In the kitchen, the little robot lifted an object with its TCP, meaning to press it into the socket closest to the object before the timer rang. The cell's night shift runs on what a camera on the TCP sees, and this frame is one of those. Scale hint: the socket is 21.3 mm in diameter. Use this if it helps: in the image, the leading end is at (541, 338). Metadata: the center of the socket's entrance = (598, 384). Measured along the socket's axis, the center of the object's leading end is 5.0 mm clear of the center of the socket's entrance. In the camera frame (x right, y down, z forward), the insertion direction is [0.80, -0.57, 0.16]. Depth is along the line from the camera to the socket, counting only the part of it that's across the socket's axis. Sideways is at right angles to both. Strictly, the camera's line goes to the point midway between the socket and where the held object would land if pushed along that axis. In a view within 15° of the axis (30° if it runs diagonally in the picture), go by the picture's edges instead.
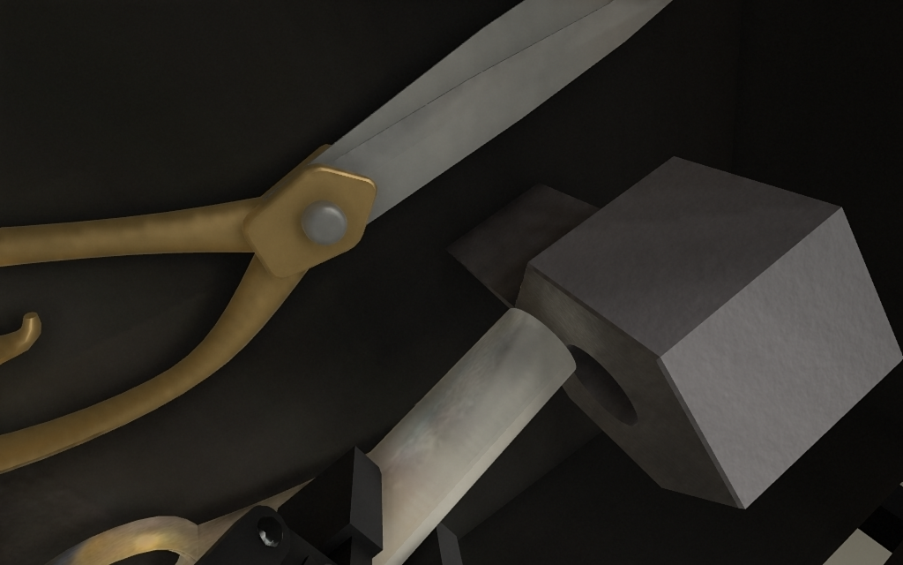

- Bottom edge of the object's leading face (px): (576, 369)
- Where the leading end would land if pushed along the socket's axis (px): (559, 324)
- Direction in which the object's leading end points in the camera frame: [0.70, -0.68, 0.21]
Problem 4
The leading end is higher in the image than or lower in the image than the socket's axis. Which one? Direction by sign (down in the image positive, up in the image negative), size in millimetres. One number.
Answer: -14.5
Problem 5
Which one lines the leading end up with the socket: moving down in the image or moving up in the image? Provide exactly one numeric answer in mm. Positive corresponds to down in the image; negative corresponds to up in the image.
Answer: 14.5
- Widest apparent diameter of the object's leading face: 90 px
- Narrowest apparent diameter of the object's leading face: 22 px
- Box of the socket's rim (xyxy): [564, 344, 637, 425]
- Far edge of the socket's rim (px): (586, 389)
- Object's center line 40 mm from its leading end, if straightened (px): (382, 460)
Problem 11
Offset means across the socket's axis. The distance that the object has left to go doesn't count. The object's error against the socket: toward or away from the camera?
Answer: Toward
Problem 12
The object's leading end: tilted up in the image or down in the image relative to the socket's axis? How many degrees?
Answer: Up, 9°
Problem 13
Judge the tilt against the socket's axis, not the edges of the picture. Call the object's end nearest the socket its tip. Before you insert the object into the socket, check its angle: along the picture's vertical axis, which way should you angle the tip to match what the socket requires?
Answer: Down
